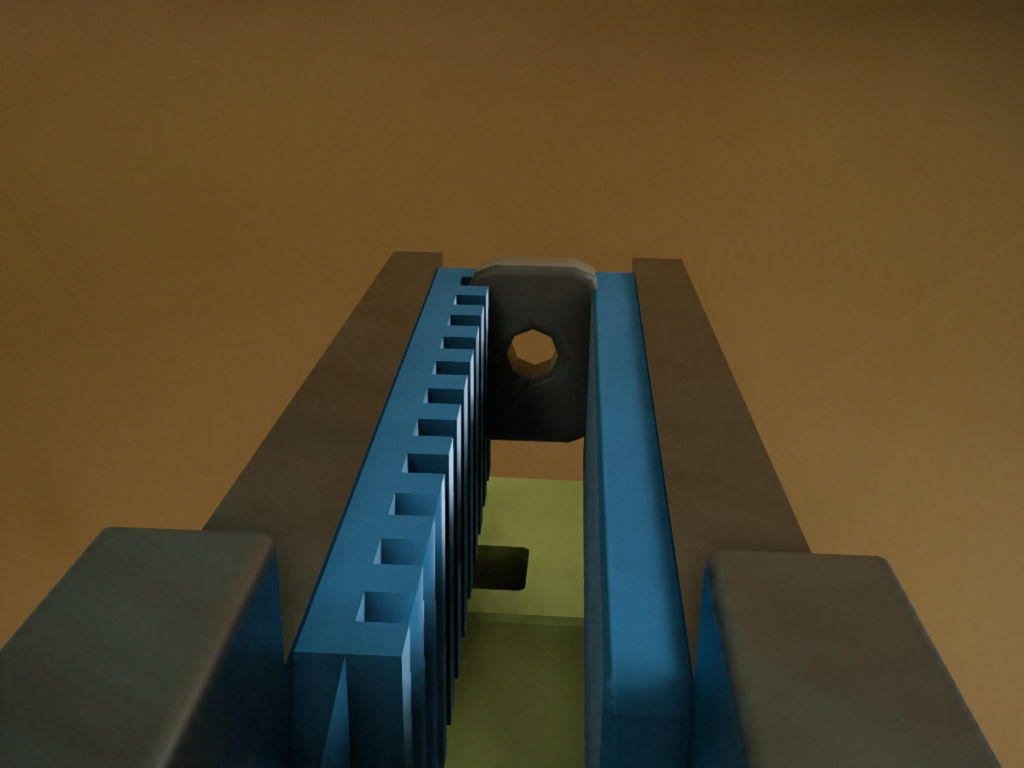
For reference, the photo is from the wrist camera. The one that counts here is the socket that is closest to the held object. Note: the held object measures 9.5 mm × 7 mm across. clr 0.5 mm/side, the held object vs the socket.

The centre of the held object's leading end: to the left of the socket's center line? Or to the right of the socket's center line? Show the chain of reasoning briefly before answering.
Leading end at x=531, y=431, socket at x=458, y=564
Gap along the axis ≈ 10.7 mm
Pushed straight in, it lands at x=526, y=565
Its miss has a component of 68.7 px to the right
Scale that way ≈ 13.18 px/mm
Offset = 68.7 / 13.18 = 5.2 mm
Answer: right

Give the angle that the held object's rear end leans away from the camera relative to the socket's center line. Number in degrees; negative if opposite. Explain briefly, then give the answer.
Leading end at x=531, y=431
10 mm back along its center line: x=535, y=296
If it were straight, that would be at x=535, y=297
The difference has a component of 1.6 px further from the camera
At about 2.7 px/mm, that's 1.6 / 2.7 = 0.6 mm
Its rear end leans asin(0.6 / 10) = 3° that way, so its leading end points nearer to the camera
Answer: 3

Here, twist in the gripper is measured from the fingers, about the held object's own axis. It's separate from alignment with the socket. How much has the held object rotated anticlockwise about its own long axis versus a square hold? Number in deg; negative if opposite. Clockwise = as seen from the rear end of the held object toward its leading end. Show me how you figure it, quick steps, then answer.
Across its leading end, its midline runs from x=469, y=429 to x=593, y=433
Square in the fingers, that would run from x=469, y=429 to x=593, y=433
So it's rolled about 0°
Answer: 0

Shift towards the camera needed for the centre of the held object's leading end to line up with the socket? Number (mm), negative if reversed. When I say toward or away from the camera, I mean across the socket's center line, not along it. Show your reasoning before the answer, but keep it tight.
Leading end at x=531, y=431, socket at x=458, y=564
Gap along the axis ≈ 10.7 mm
Pushed straight in, it lands at x=526, y=565
Its miss has a component of 0.9 px further from the camera
Scale that way ≈ 5.45 px/mm
Offset = 0.9 / 5.45 = 0.2 mm
Answer: 0.2

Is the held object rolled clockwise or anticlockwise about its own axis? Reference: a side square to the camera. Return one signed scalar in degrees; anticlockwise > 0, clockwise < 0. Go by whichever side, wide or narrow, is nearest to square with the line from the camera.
-2

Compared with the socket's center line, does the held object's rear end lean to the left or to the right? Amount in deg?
0°

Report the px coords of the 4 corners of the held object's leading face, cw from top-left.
x=473, y=418, x=592, y=422, x=594, y=445, x=465, y=441

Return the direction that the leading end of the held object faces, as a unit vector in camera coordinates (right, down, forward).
[-0.02, 0.98, 0.20]
